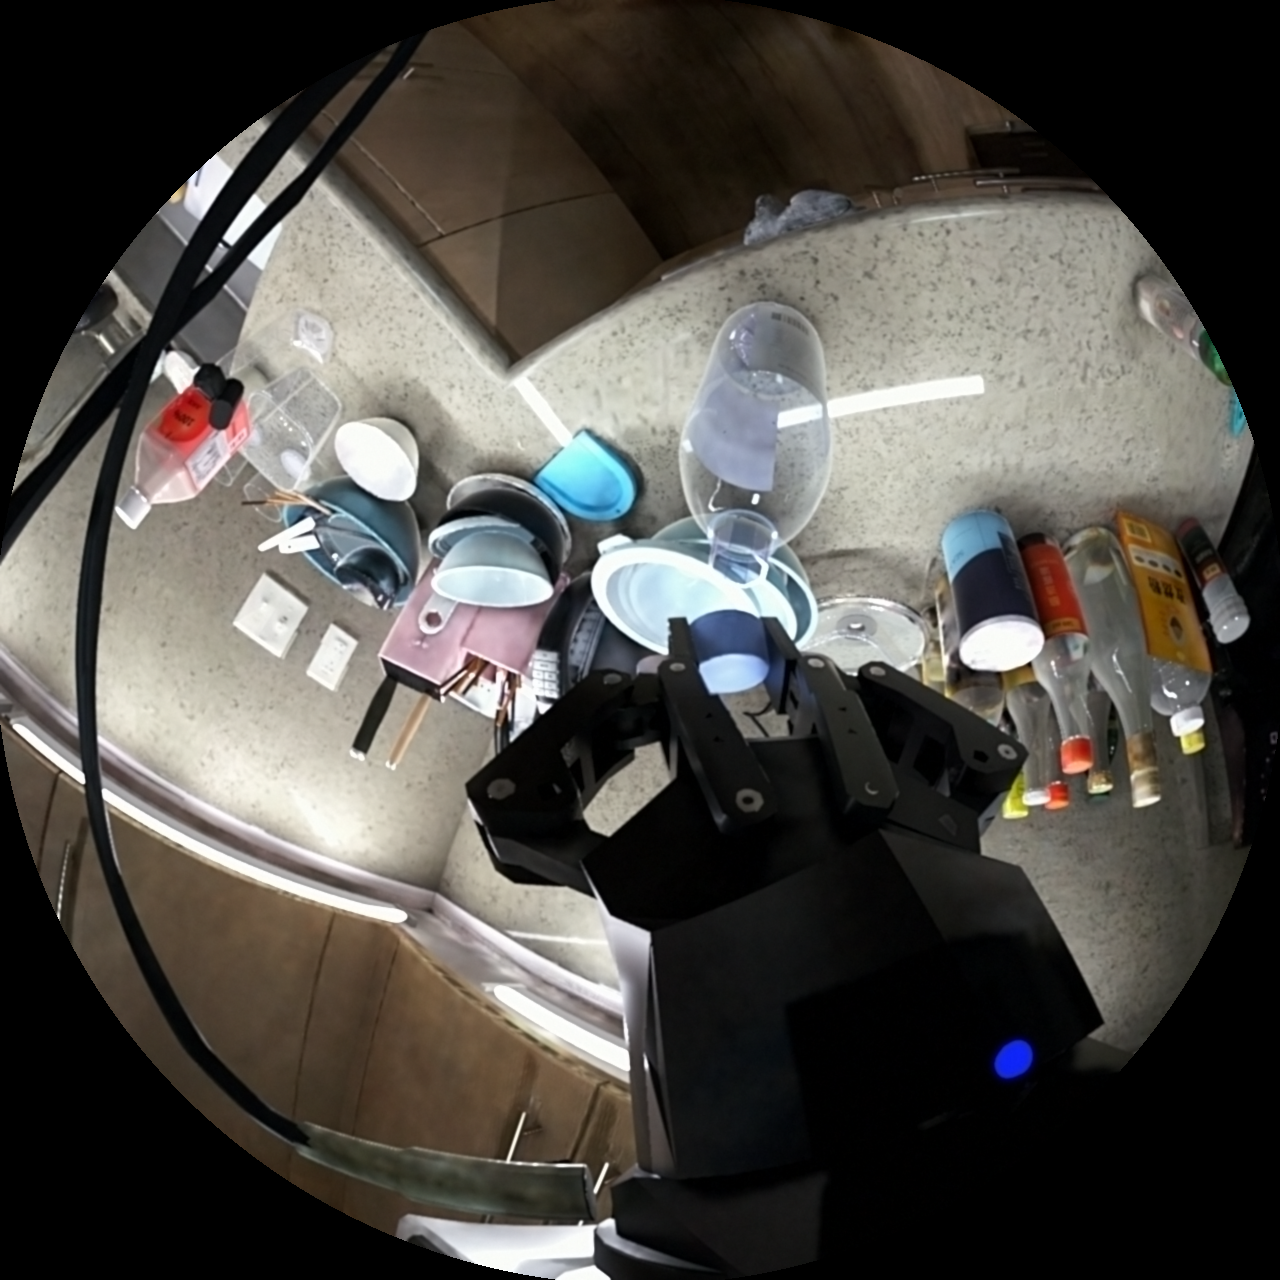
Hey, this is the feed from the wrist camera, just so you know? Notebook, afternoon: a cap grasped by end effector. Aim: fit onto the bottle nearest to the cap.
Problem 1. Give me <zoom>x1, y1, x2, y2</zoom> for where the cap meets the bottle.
<zoom>580, 510, 800, 730</zoom>
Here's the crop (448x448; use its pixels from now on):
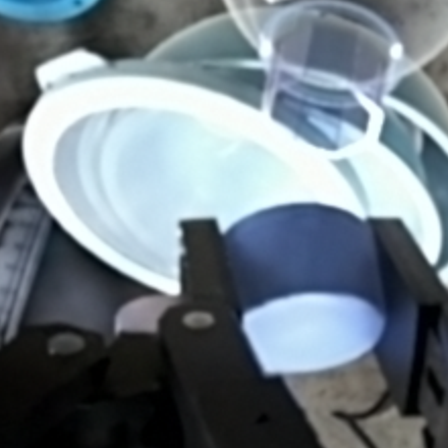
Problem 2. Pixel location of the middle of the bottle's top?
[320, 118]
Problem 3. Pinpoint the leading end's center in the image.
[294, 249]
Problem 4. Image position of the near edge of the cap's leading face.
[302, 200]
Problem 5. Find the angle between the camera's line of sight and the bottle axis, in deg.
49°
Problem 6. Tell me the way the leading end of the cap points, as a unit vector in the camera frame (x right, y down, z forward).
[0.00, -0.83, 0.56]
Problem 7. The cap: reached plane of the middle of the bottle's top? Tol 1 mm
no
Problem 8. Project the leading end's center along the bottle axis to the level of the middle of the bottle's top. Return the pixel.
[314, 143]
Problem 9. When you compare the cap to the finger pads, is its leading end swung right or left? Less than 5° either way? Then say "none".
none
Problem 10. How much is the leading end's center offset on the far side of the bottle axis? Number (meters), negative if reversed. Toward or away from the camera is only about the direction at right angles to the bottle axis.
0.008
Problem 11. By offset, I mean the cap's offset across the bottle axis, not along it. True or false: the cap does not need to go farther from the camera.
True
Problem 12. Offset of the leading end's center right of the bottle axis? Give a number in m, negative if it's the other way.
0.000
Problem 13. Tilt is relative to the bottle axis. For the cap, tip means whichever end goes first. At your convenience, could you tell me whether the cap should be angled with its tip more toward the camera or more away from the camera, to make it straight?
Toward
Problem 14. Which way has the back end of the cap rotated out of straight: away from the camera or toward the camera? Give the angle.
Toward the camera, 3°
